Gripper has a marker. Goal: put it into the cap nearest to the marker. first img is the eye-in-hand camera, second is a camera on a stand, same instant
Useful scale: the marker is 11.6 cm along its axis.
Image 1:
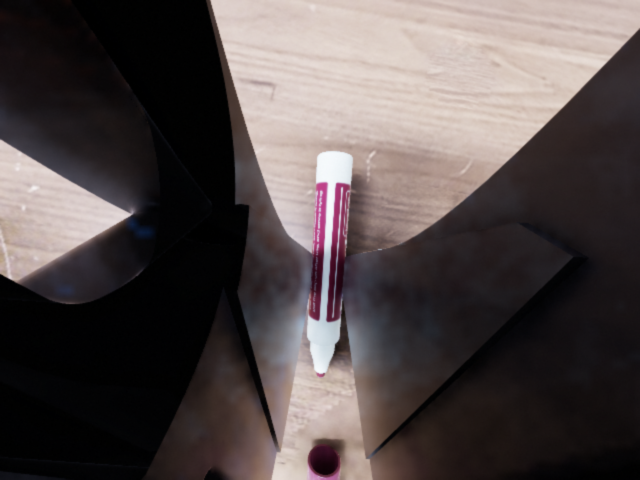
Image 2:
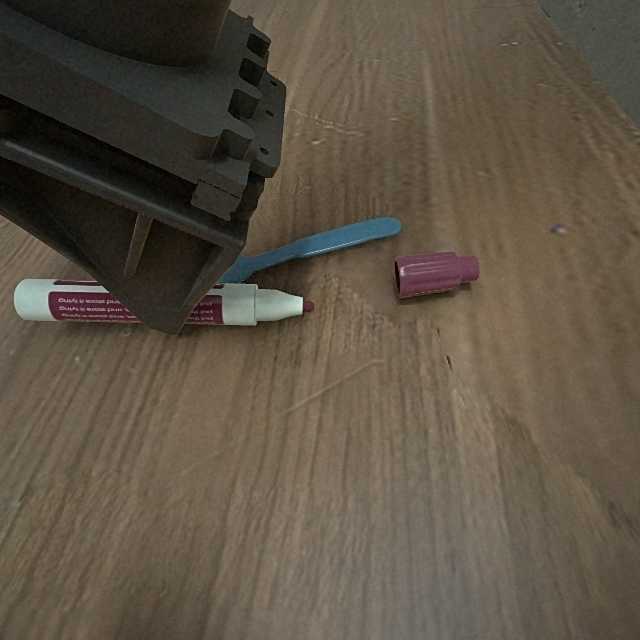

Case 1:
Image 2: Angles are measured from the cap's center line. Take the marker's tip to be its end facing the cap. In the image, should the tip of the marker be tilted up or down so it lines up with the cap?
up
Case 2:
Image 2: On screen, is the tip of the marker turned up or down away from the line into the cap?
down
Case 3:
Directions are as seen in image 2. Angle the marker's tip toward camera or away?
toward
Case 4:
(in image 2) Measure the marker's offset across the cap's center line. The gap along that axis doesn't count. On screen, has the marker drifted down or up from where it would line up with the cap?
Down
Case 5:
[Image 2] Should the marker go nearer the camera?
Yes
